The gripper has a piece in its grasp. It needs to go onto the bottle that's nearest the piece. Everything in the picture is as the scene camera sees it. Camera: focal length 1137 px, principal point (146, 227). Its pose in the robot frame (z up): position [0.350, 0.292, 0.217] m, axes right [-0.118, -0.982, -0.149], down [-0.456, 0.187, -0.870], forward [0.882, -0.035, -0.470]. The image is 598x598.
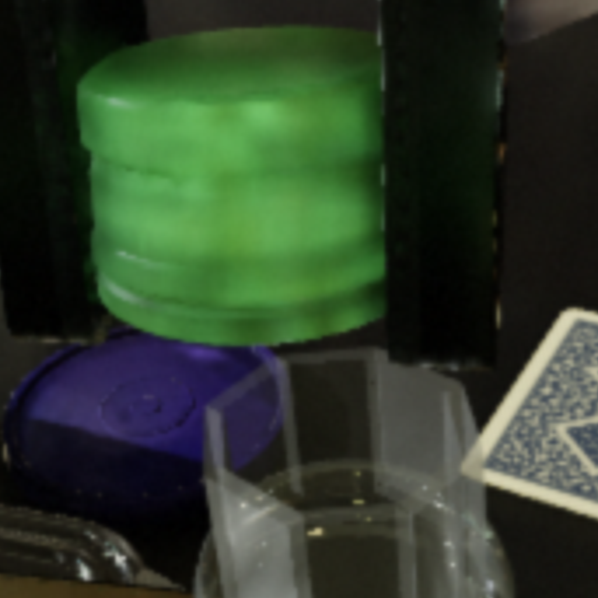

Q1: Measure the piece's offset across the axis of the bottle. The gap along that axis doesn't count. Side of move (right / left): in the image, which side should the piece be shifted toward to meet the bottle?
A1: Right

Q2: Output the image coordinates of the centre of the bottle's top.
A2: (334, 427)

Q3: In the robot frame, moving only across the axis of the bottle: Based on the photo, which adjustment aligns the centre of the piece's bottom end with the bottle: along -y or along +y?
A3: -y

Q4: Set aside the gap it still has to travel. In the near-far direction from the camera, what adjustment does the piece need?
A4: Move it nearer the camera.

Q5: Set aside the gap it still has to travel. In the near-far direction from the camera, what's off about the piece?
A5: It's too far from the camera.

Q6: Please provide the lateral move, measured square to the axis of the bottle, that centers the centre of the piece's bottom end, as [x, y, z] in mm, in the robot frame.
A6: [-12.9, -2.4, 0.0]

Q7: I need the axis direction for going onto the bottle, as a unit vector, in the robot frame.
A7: [0.00, 0.00, -1.00]

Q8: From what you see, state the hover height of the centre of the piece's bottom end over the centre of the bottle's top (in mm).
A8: 6 mm

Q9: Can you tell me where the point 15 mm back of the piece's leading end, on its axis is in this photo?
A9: (245, 90)

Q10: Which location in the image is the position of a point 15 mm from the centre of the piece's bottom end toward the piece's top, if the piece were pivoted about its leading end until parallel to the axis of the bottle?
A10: (235, 100)

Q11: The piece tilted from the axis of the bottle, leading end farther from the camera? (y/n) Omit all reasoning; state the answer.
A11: No

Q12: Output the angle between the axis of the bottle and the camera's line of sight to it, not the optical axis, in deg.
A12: 51°

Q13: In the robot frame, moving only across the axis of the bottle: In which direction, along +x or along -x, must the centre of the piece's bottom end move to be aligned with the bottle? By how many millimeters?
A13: -x, 13 mm

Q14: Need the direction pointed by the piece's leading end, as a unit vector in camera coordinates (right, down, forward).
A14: [0.09, 0.94, 0.34]

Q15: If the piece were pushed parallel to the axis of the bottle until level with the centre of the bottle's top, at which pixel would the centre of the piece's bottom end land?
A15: (264, 335)

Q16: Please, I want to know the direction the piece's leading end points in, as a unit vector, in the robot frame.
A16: [-0.14, 0.07, -0.99]
